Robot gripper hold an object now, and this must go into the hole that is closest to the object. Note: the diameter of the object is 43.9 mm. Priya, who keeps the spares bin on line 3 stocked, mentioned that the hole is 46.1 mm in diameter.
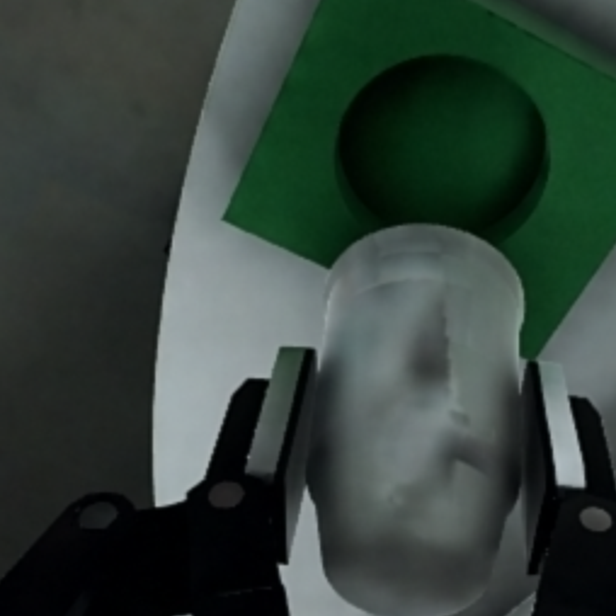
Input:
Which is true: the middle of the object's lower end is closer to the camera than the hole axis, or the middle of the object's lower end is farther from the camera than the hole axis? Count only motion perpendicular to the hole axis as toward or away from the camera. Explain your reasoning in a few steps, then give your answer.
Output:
Leading end at (423, 301), hole at (441, 163)
Gap along the axis ≈ 9.4 mm
Pushed straight in, it lands at (424, 281)
Its miss has a component of 118.2 px farther from the camera
Scale that way ≈ 4.13 px/mm
Offset = 118.2 / 4.13 = 28.6 mm
Final answer: farther

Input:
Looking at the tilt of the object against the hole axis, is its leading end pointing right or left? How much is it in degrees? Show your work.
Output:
Leading end at (423, 301)
50 mm back along its center line: (412, 484)
If it were straight, that would be at (419, 442)
The difference has a component of 7.3 px left
At about 5.6 px/mm, that's 7.3 / 5.6 = 1.3 mm
Its back end leans asin(1.3 / 50) = 1° that way, so its leading end points right
Final answer: right, 1 degree

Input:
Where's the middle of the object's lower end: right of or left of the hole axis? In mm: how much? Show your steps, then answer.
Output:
Leading end at (423, 301), hole at (441, 163)
Gap along the axis ≈ 9.4 mm
Pushed straight in, it lands at (424, 281)
Its miss has a component of 15.9 px left
Scale that way ≈ 4.53 px/mm
Offset = 15.9 / 4.53 = 3.5 mm
Final answer: left, 3.5 mm

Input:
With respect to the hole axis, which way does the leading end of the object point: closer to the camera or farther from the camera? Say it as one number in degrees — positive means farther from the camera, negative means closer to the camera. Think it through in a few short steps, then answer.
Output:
If it were straight, the object would be seen about 30° from end-on
It's seen about 42° from end-on
Its back end leans 42 - 30 = 12° farther from the camera, so its leading end points closer to the camera
Final answer: -12
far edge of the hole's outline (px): (440, 259)
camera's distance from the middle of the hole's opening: 20.6 cm
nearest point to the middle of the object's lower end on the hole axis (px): (441, 180)
